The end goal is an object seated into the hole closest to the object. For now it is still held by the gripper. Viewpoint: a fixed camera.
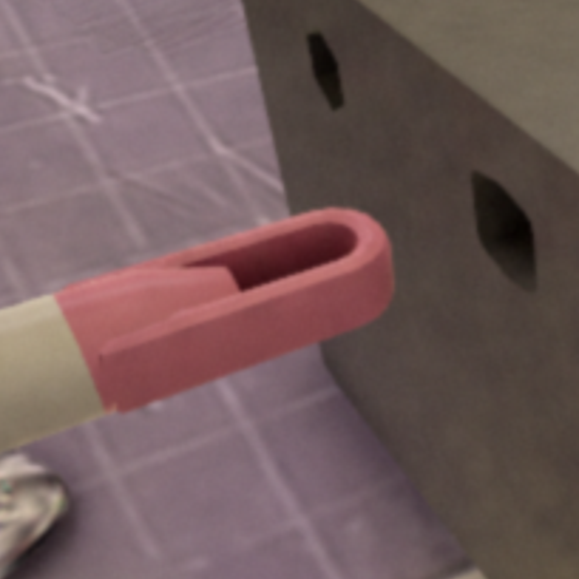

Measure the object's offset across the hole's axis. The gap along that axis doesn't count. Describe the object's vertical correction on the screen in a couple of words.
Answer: Move it down

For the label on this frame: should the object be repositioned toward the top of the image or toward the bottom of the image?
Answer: Bottom
